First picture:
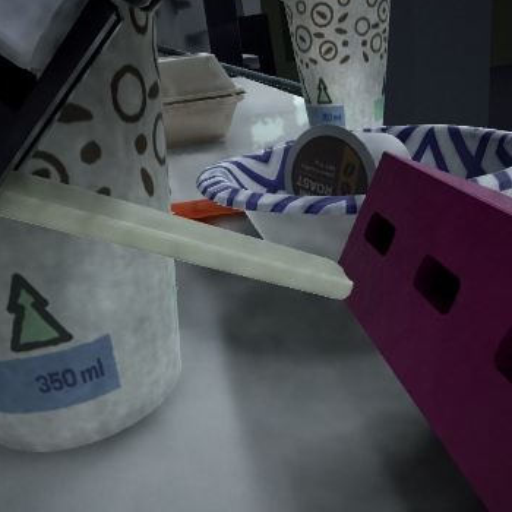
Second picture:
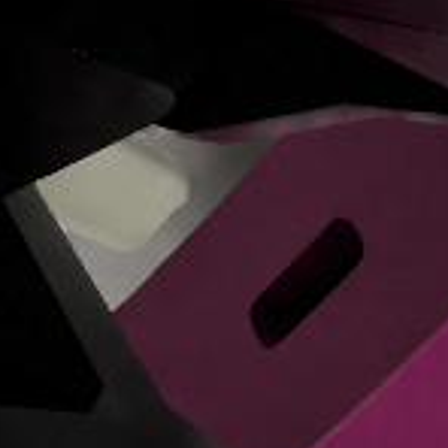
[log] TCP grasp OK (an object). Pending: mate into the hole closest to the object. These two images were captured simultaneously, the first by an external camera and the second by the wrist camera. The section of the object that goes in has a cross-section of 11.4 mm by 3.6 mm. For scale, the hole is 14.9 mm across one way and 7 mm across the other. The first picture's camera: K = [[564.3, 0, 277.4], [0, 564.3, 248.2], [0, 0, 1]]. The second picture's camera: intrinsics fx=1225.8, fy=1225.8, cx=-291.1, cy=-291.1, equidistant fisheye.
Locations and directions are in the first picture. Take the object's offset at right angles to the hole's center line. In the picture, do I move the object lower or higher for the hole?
Move it higher in the picture.

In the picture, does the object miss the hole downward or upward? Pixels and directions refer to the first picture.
It misses downward in the picture.

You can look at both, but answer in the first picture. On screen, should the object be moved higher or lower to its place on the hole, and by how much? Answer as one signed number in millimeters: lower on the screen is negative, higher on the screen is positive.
+4.1 mm

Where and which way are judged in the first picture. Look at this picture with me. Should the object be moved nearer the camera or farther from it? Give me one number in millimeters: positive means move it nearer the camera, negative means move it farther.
-0.8 mm

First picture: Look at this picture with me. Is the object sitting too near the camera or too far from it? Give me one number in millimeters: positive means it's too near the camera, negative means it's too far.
+0.8 mm

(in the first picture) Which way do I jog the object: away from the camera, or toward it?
away
